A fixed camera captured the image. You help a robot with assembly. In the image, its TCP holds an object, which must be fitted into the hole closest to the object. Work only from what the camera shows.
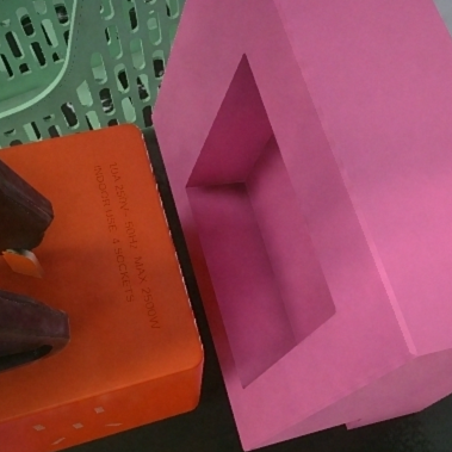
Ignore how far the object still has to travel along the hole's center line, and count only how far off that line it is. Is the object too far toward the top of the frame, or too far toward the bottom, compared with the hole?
Too far toward the bottom

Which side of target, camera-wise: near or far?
Far.

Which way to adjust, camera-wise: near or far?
Near.

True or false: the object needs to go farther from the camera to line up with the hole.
False

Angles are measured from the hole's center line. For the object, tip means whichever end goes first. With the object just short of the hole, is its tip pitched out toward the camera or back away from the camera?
Out toward the camera

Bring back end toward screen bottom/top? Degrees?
Toward screen top, 6°

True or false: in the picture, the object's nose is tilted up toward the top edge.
True
